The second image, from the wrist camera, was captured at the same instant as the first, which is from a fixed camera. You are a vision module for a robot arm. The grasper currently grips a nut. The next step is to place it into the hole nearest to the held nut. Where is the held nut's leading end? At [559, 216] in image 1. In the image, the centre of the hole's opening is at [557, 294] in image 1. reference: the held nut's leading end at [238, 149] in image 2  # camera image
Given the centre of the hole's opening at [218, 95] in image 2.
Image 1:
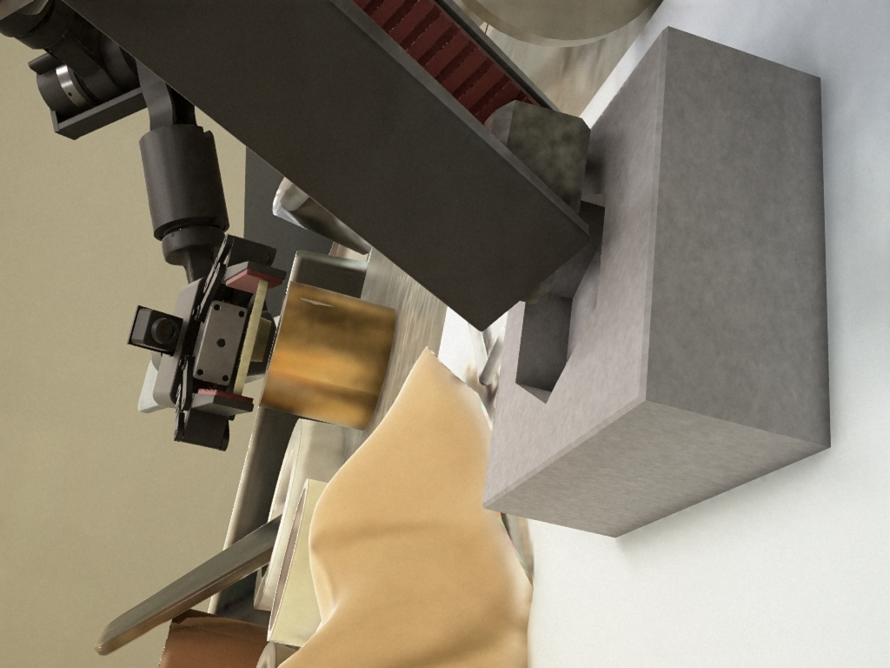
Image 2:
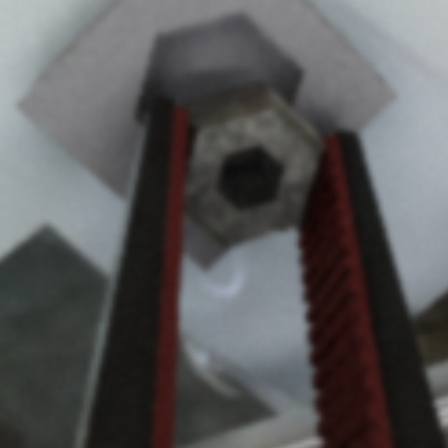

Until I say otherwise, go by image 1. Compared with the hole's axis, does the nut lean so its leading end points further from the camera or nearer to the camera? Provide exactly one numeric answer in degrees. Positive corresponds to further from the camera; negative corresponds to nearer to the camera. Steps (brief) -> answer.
Leading end at [559, 216]
10 mm back along its center line: [502, 201]
If it were straight, that would be at [503, 200]
The difference has a component of 1.3 px further from the camera
At about 1.31 px/mm, that's 1.3 / 1.31 = 1.0 mm
Its back end leans asin(1.0 / 10) = 6° that way, so its leading end points nearer to the camera
Answer: -6

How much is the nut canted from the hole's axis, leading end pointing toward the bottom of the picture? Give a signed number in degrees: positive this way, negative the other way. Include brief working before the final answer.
Leading end at [559, 216]
10 mm back along its center line: [502, 201]
If it were straight, that would be at [503, 200]
The difference has a component of 1.3 px toward the bottom of the picture
At about 6.06 px/mm, that's 1.3 / 6.06 = 0.2 mm
Its back end leans asin(0.2 / 10) = 1° that way, so its leading end points toward the top of the picture
Answer: -1

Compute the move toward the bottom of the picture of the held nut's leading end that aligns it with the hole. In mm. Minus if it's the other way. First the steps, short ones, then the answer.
Leading end at [559, 216], hole at [557, 294]
Gap along the axis ≈ 3.1 mm
Pushed straight in, it lands at [576, 221]
Its miss has a component of 75.8 px toward the top of the picture
Scale that way ≈ 5.96 px/mm
Offset = 75.8 / 5.96 = 12.7 mm
Answer: 12.7
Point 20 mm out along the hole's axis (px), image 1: [445, 263]
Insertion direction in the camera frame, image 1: [0.95, 0.25, 0.19]
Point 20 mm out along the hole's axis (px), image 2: [221, 129]
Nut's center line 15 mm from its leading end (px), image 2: [249, 177]
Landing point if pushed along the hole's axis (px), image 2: [238, 144]

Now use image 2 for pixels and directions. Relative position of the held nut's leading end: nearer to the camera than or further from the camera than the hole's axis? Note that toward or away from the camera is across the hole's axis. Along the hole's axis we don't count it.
Further

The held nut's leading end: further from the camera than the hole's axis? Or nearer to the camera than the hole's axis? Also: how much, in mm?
Further, 12.4 mm
